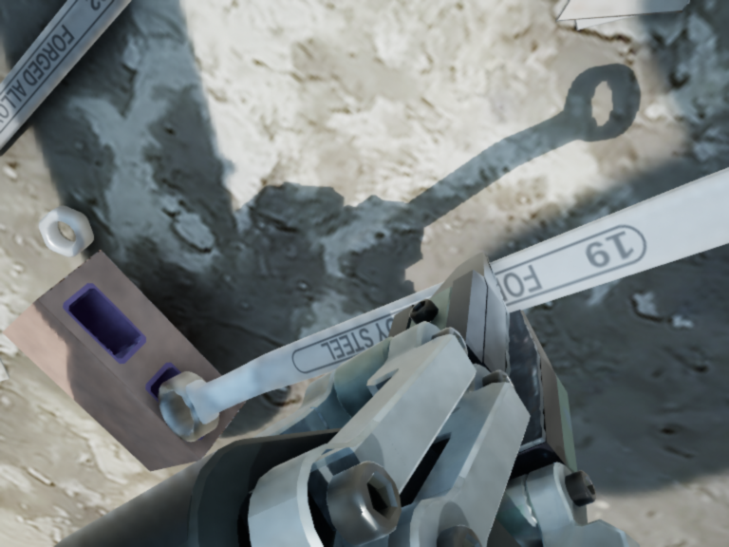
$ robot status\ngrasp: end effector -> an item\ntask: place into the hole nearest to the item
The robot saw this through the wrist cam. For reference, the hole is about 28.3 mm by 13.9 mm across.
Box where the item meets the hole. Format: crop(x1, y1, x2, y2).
crop(70, 290, 320, 540)
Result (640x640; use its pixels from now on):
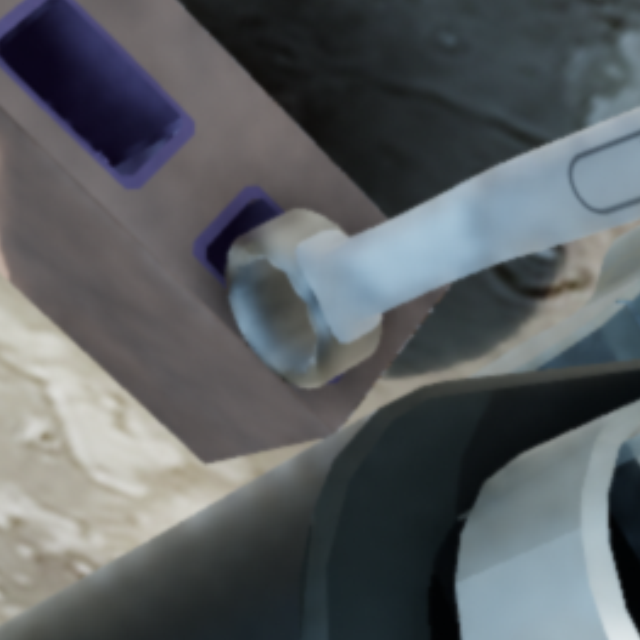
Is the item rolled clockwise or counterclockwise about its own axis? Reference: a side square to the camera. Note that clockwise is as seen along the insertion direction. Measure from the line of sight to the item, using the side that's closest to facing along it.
counterclockwise
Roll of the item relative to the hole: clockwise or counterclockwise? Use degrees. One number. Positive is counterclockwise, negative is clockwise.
-20
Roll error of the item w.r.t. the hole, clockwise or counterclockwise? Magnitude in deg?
clockwise, 20°
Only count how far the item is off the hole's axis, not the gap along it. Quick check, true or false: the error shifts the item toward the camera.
True
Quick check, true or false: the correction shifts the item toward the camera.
False
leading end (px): (265, 310)
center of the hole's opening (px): (291, 284)
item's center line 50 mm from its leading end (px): (432, 253)
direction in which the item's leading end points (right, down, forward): [-0.66, 0.31, 0.68]
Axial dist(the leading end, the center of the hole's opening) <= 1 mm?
yes
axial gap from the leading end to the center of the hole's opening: 1 mm
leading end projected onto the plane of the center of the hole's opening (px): (263, 311)
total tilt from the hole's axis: 0°
